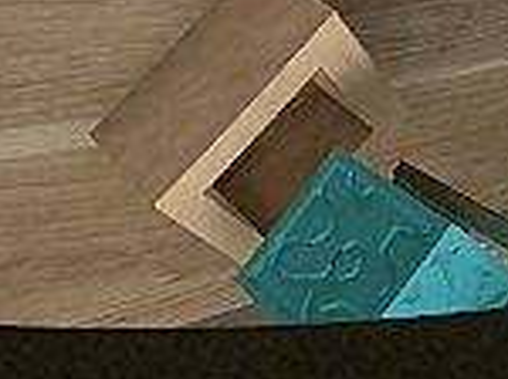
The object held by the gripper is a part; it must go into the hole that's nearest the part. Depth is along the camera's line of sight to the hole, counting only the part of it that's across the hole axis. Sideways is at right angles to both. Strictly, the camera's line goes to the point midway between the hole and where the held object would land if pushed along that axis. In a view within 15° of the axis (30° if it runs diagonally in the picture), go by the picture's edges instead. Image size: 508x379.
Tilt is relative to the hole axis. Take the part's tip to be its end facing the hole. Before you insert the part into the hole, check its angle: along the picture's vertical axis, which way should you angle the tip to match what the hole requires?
Up

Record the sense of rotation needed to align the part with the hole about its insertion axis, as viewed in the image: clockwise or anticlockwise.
clockwise

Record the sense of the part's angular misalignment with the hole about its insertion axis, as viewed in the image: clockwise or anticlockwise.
anticlockwise

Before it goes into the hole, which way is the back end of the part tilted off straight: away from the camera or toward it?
The back end is tilted 12.0° toward the camera.

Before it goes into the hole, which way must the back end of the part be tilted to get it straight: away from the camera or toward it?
The back end must be tilted 12.0° away from the camera.

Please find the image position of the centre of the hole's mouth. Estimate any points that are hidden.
[294, 160]

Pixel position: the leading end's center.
[329, 241]

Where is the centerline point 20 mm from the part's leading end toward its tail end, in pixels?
[369, 273]

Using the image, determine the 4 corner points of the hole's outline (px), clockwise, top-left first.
[320, 65], [374, 129], [270, 243], [202, 193]

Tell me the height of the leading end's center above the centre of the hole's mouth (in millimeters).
28.0 mm

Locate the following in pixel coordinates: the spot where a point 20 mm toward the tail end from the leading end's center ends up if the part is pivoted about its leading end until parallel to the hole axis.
[372, 280]

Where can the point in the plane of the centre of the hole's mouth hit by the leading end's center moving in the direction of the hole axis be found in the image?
[273, 190]
